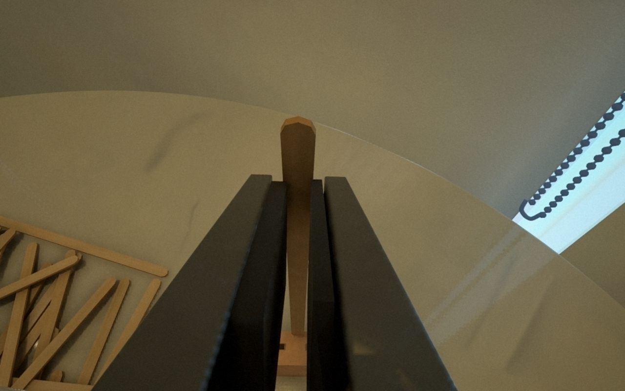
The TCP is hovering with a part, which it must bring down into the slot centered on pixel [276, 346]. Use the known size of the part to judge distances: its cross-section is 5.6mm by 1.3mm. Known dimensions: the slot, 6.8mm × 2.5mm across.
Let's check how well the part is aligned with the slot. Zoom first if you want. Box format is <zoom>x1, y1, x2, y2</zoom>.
<zoom>240, 290, 340, 390</zoom>
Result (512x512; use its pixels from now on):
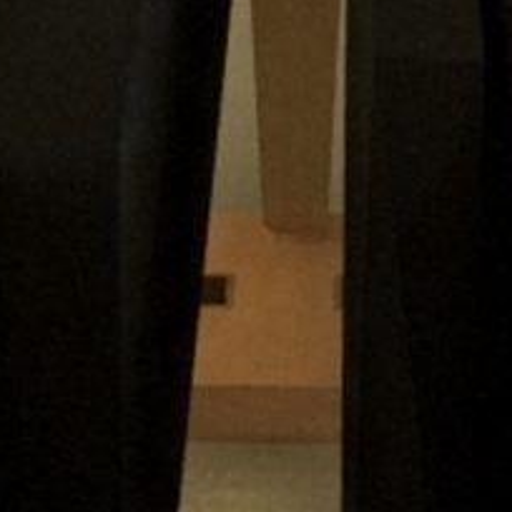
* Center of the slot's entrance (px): x=188, y=290
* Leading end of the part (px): x=295, y=227
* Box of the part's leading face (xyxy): [269, 218, 321, 236]
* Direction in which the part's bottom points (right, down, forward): [-0.03, 0.54, 0.84]

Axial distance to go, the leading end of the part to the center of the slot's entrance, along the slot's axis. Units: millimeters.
Can't tell exactly from nearly end-on: about 0 to 7 mm. A side view would settle it.
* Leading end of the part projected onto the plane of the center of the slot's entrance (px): x=295, y=235
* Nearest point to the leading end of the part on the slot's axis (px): x=186, y=283

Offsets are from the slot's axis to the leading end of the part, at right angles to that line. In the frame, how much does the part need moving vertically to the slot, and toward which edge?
4.8 mm, toward the bottom edge

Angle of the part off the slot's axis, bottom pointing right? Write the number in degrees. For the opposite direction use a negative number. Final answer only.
-1

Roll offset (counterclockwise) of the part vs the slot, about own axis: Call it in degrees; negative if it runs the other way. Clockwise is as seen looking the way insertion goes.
-2

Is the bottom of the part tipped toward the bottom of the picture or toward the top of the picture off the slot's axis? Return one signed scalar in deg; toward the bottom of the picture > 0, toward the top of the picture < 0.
-1
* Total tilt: 1°
